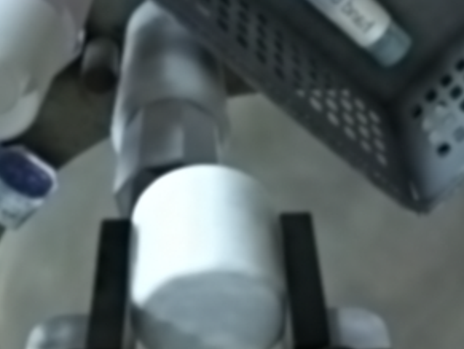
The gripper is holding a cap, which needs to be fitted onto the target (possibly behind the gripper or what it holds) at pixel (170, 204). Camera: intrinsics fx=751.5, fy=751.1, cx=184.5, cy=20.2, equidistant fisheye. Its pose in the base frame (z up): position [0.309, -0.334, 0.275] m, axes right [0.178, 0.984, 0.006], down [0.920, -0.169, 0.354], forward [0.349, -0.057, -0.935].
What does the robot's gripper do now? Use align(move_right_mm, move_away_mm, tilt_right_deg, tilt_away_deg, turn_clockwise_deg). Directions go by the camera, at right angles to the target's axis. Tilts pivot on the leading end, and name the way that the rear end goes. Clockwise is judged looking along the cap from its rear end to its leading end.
align(-8.6, 3.3, 0, -3, 0)
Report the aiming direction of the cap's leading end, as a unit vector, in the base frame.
[-0.04, 0.01, -1.00]
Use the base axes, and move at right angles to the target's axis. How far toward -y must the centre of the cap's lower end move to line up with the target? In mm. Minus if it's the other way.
9
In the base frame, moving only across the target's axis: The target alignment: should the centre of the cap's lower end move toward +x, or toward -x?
+x
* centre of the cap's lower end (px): (205, 220)
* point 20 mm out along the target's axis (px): (169, 253)
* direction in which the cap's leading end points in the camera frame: [0.00, -0.40, 0.92]
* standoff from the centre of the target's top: 12 mm
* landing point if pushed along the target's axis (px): (204, 193)
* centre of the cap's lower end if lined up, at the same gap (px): (169, 232)
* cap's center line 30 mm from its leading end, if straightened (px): (209, 304)
